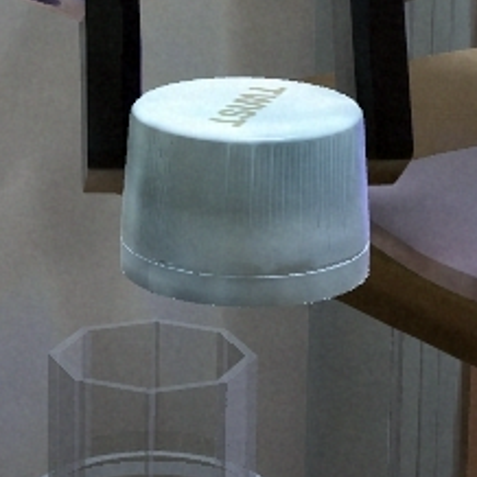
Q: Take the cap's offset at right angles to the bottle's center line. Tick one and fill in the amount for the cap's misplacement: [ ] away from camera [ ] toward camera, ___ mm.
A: Away from camera, 6.5 mm

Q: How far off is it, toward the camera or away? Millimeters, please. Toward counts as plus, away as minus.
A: -6.5 mm

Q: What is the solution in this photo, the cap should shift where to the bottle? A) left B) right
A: A

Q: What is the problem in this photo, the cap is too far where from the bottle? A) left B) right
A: B

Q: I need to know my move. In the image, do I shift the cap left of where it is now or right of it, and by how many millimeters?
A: Left of it, 11.6 mm
